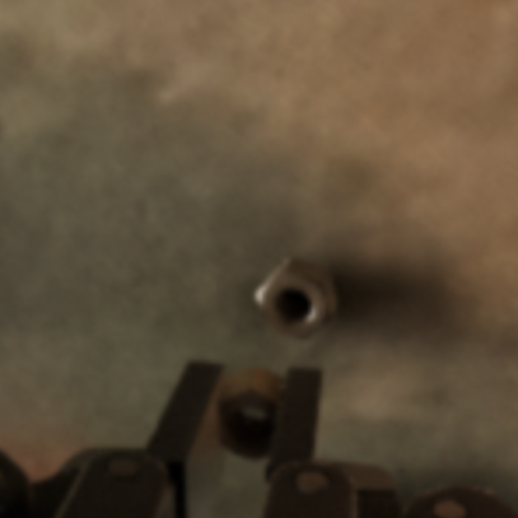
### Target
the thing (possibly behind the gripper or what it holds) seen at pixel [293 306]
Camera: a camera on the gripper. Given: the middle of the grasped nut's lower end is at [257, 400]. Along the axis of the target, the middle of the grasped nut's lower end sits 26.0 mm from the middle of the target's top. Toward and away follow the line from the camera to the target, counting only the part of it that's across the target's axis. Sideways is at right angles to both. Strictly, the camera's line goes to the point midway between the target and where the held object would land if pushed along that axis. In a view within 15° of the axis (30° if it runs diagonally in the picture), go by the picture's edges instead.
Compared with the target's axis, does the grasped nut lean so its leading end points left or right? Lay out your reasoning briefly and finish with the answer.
Leading end at [257, 400]
10 mm back along its center line: [250, 432]
If it were straight, that would be at [243, 427]
The difference has a component of 8.3 px right
At about 5.7 px/mm, that's 8.3 / 5.7 = 1.5 mm
Its rear end leans asin(1.5 / 10) = 9° that way, so its leading end points left
=> left

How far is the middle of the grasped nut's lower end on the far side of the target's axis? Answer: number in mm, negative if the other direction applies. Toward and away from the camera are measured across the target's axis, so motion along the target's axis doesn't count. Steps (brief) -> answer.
Leading end at [257, 400], target at [293, 306]
Gap along the axis ≈ 26.0 mm
Pushed straight on, it lands at [287, 340]
Its miss has a component of 32.9 px to the far side
Scale that way ≈ 4.22 px/mm
Offset = 32.9 / 4.22 = 7.8 mm
=> 7.8
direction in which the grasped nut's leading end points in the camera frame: [0.06, -0.35, 0.93]
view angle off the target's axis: 26°
